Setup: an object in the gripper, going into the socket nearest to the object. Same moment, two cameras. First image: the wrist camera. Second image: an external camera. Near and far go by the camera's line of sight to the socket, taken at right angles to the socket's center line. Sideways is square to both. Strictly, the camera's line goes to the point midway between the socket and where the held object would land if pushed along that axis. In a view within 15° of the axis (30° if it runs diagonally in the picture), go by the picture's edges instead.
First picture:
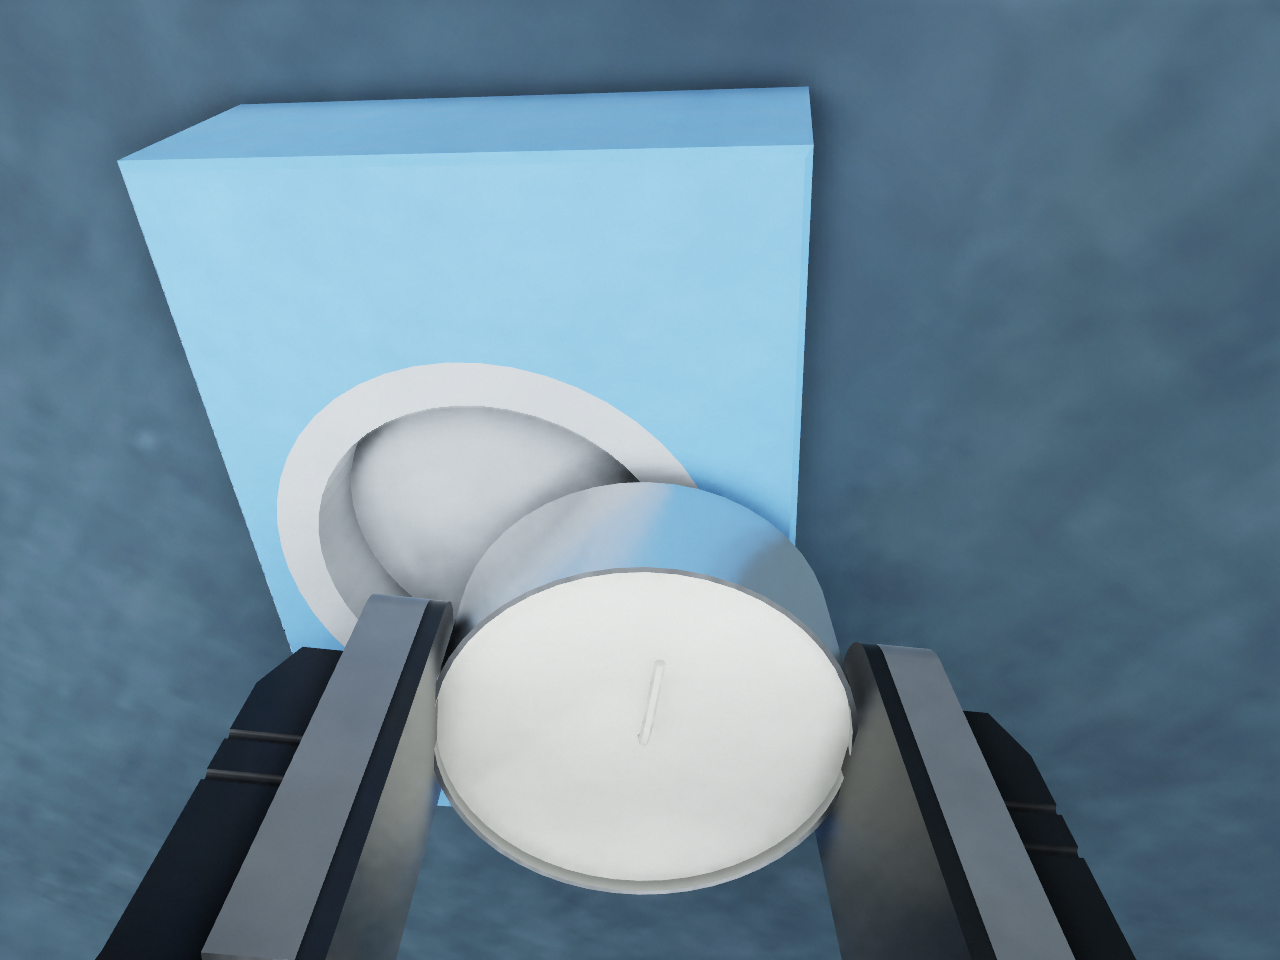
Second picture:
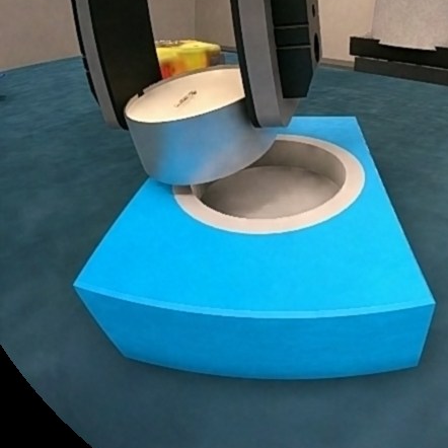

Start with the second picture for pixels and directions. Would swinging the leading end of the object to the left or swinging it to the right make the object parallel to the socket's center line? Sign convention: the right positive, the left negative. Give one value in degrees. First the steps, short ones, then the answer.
Leading end at [208, 142]
10 mm back along its center line: [198, 106]
If it were straight, that would be at [204, 105]
The difference has a component of 5.7 px to the left
At about 3.79 px/mm, that's 5.7 / 3.79 = 1.5 mm
Its tail end leans asin(1.5 / 10) = 9° that way, so its leading end points to the right
=> -9
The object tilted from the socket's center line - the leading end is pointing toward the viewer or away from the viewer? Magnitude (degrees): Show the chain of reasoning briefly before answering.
Leading end at [208, 142]
10 mm back along its center line: [198, 106]
If it were straight, that would be at [204, 105]
The difference has a component of 0.8 px toward the viewer
At about 1.21 px/mm, that's 0.8 / 1.21 = 0.7 mm
Its tail end leans asin(0.7 / 10) = 4° that way, so its leading end points away from the viewer
=> away, 4 degrees
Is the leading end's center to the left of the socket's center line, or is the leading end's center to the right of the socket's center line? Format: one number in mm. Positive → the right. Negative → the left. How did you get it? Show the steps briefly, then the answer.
Leading end at [208, 142], socket at [267, 171]
Gap along the axis ≈ 5.5 mm
Pushed straight in, it lands at [211, 161]
Its miss has a component of 54.3 px to the left
Scale that way ≈ 3.76 px/mm
Offset = 54.3 / 3.76 = 14.4 mm
=> -14.4
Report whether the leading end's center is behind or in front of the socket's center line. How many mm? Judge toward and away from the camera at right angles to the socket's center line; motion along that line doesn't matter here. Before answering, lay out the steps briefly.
The second picture: leading end at [208, 142], socket at [267, 171]
The first picture: leading end at [643, 643], socket at [498, 567]
Let g be the gap along the axis, d the offset away from the second picture's camera, and s the offset to the right in the second picture
s ≈ -14.5 mm
In the second picture it looks 8.3 mm out along the axis: 0.88 g + 0.48 d + 0.05 s = 8.3
In the first picture it looks 16.7 mm across the axis (right is positive): 0.64 d - 0.77 s = 16.7
Solving: g = 5.5 mm, d = 8.6 mm
=> behind, 8.6 mm
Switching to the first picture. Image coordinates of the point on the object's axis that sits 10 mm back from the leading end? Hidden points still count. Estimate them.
[642, 709]
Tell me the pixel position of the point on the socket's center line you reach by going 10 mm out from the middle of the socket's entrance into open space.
[471, 631]
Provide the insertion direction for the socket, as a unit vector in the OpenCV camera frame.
[0.13, -0.55, 0.82]
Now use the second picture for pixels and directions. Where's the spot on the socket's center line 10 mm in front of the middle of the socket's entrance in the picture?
[264, 134]
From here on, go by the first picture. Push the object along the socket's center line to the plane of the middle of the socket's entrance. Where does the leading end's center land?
[649, 608]
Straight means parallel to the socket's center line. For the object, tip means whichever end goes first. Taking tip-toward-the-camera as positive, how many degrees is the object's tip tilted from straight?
-8 degrees
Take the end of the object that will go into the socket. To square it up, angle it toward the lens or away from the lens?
Toward the lens
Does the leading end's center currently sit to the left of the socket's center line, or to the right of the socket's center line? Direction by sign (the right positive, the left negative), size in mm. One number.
16.9
